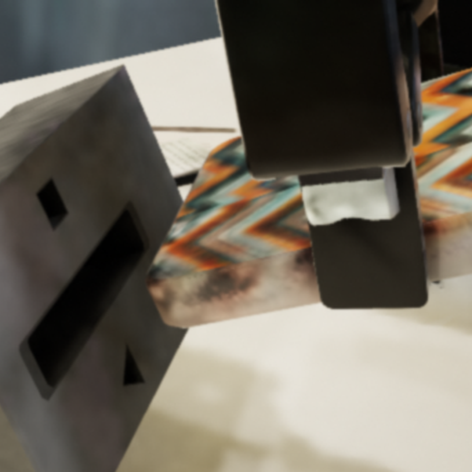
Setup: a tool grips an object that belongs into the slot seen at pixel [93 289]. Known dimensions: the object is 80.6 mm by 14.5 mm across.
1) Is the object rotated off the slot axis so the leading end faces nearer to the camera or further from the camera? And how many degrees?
Further, 1 deg

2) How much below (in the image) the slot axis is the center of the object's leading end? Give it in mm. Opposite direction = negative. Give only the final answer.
-9.5

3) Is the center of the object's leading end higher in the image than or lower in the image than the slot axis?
Higher

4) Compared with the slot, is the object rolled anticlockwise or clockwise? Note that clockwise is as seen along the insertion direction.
Anticlockwise

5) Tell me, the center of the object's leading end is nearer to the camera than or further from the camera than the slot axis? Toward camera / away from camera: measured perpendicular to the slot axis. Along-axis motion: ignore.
Further

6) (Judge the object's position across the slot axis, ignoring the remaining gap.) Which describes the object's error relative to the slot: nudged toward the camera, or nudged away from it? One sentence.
It's nudged away from the camera.

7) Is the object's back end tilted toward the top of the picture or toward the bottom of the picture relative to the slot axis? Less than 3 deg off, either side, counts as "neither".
neither

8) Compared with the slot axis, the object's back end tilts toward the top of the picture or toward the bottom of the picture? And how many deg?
Down, 1 deg
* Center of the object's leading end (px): (188, 229)
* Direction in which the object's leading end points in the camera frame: [-0.82, 0.21, 0.53]
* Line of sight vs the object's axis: 67 deg
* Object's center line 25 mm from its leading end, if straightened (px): (274, 206)
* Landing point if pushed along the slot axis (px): (95, 254)
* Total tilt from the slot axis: 1 deg
